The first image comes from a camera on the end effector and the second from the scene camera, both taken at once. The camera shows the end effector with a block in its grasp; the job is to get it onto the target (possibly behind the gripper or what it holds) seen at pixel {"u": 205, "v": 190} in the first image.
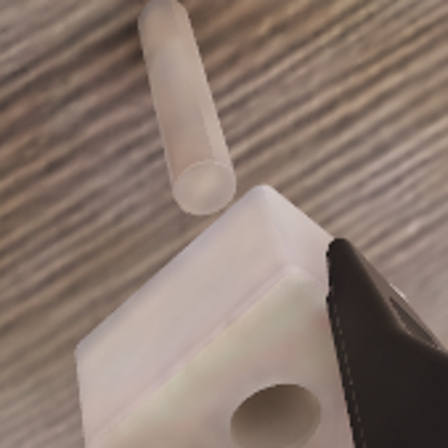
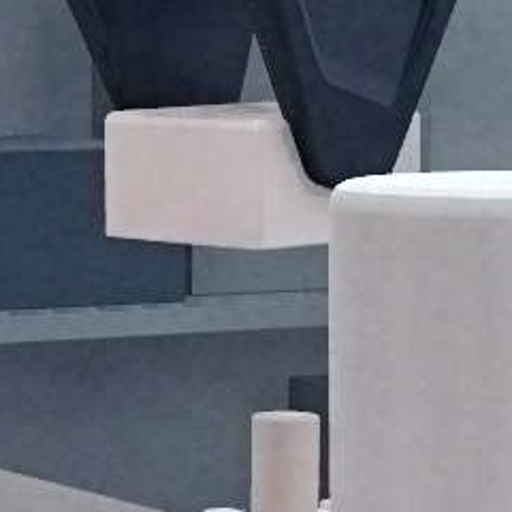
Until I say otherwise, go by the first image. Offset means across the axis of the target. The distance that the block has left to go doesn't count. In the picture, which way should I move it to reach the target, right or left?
left

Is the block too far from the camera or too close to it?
Too far from the camera, by 3.4 mm.

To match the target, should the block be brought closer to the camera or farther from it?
Closer
